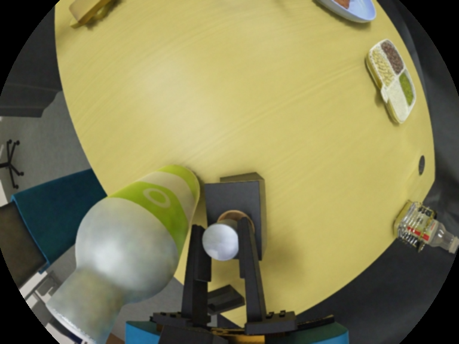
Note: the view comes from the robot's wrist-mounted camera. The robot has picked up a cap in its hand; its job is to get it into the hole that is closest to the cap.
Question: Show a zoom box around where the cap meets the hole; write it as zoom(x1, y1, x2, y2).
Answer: zoom(190, 180, 290, 280)
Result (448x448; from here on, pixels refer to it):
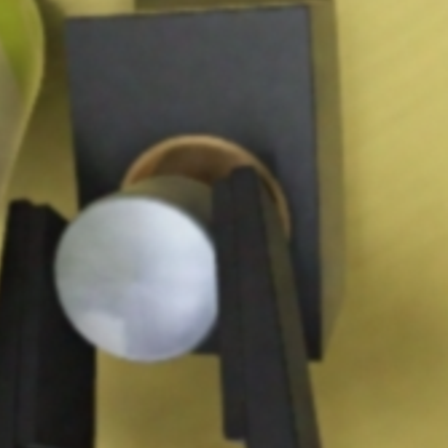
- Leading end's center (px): (172, 250)
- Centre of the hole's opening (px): (200, 222)
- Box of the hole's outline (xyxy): [123, 143, 281, 297]
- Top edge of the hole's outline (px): (200, 143)
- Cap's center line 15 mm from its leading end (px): (149, 270)
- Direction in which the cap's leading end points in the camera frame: [0.25, 0.13, 0.96]
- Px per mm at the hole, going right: 4.9
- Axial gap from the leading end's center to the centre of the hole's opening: 11.1 mm
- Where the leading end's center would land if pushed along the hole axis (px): (191, 232)
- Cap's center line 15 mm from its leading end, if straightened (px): (141, 278)
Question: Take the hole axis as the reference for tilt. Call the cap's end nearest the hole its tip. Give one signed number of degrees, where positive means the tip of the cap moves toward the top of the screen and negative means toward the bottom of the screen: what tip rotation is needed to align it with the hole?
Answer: 6
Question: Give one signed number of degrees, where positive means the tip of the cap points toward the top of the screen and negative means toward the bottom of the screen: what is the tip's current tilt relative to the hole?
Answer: -6
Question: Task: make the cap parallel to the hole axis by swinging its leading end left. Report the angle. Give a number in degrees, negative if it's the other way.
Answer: -5
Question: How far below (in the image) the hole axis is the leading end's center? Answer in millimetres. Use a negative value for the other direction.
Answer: 2.2
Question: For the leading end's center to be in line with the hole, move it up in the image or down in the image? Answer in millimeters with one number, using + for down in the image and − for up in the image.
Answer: -2.2
